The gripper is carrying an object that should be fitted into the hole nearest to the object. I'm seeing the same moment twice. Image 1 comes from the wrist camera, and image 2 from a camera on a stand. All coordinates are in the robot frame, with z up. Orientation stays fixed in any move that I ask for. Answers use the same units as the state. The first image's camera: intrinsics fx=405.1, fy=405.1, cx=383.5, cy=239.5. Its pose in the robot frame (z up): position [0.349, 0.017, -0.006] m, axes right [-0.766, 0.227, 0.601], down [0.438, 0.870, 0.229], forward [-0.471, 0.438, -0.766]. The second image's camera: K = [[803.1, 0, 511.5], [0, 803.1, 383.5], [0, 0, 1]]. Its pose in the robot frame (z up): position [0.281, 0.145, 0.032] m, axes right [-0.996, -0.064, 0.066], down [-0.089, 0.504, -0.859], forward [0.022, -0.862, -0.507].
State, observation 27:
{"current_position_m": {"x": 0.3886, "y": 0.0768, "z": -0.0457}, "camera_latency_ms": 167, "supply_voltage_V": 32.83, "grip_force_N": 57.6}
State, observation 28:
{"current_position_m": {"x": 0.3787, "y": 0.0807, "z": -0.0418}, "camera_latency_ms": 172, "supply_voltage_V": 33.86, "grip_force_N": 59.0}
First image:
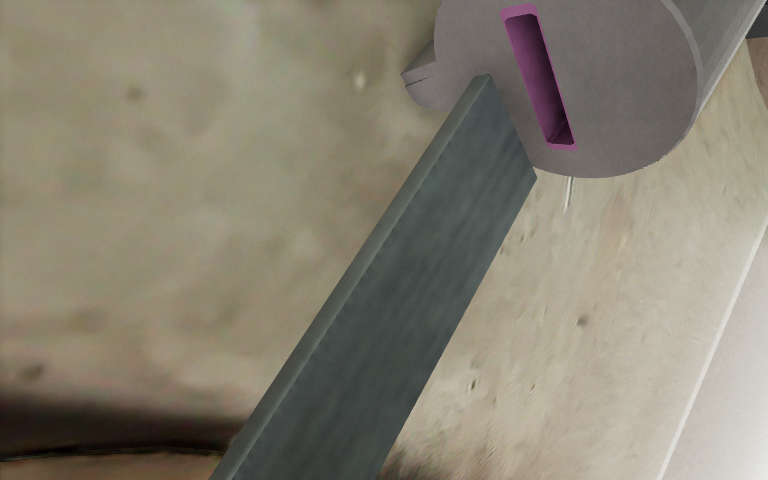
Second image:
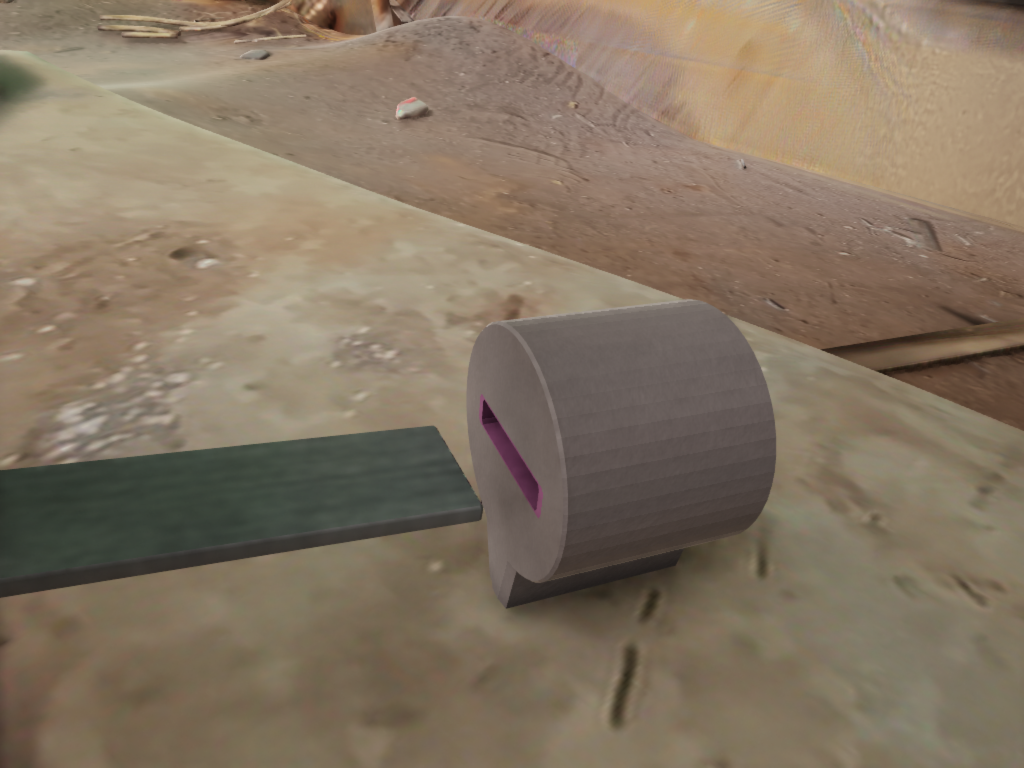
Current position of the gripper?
{"x": 0.3787, "y": 0.0807, "z": -0.0418}
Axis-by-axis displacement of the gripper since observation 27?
{"x": -0.0099, "y": 0.0039, "z": 0.0039}
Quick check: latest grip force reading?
59.0 N
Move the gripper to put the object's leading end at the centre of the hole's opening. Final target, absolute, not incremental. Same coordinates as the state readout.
{"x": 0.3705, "y": 0.0758, "z": -0.0406}
